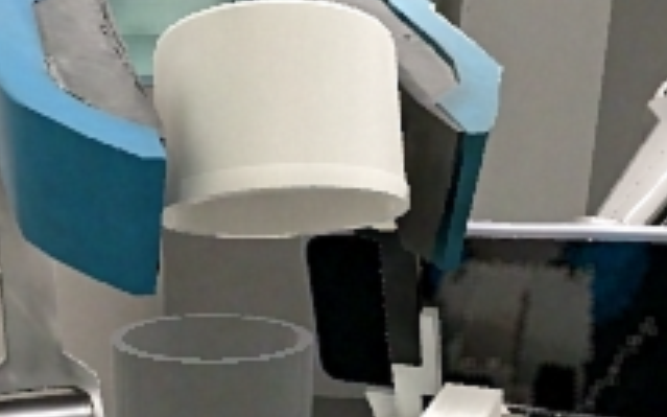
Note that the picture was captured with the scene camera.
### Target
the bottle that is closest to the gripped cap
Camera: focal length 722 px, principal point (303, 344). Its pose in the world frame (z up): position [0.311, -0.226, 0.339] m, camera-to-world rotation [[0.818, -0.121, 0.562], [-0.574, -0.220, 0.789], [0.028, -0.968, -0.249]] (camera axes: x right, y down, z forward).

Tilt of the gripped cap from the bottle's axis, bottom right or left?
right
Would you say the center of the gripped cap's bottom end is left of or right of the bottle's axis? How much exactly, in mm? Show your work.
Bottom at (283, 216), bottle at (213, 335)
Gap along the axis ≈ 20.9 mm
Pushed straight on, it lands at (280, 339)
Its miss has a component of 67.2 px right
Scale that way ≈ 5.79 px/mm
Offset = 67.2 / 5.79 = 11.6 mm
Answer: right, 11.6 mm
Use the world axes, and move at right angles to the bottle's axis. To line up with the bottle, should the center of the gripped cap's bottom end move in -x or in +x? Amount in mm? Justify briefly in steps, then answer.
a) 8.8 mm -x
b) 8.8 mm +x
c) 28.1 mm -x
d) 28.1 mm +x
Move right ≈ -11.6 mm, along [0.86, -0.51, 0.00]
Move away from the camera ≈ 2.3 mm, along [0.51, 0.86, 0.00]
x: -11.6 × 0.86 + 2.3 × 0.51 = -8.8 mm
Answer: a
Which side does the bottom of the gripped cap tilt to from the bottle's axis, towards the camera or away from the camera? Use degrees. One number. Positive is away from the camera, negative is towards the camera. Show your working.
If it were straight, the gripped cap would be seen about 86° from end-on
It's seen about 101° from end-on
Its tail end leans 101 - 86 = 15° away from the camera, so its bottom points towards the camera
Answer: -15
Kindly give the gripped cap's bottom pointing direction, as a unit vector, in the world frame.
[-0.08, -0.26, -0.96]
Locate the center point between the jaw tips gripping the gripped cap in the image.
(307, 223)
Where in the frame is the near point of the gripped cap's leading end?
(288, 186)
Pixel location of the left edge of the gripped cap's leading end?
(156, 221)
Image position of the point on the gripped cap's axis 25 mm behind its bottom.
(274, 65)
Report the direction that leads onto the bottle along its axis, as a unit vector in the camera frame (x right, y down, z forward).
[-0.03, 0.97, 0.25]
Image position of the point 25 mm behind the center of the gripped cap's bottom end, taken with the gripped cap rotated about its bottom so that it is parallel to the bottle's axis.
(286, 54)
